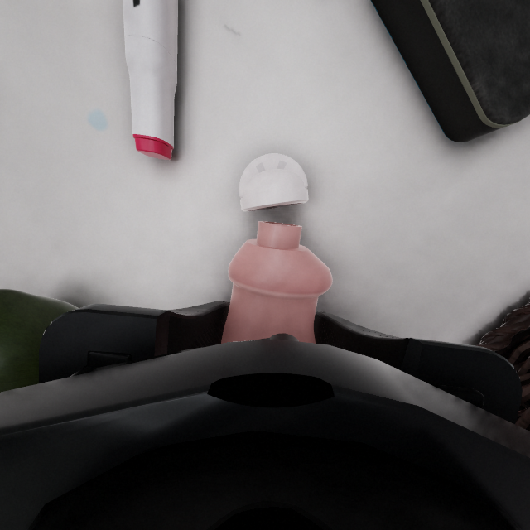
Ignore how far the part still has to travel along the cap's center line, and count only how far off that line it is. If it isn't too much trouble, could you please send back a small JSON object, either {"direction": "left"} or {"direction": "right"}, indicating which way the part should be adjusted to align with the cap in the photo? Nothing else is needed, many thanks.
{"direction": "left"}
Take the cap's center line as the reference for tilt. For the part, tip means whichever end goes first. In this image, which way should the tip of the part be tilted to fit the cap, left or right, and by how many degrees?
Left, 14 degrees
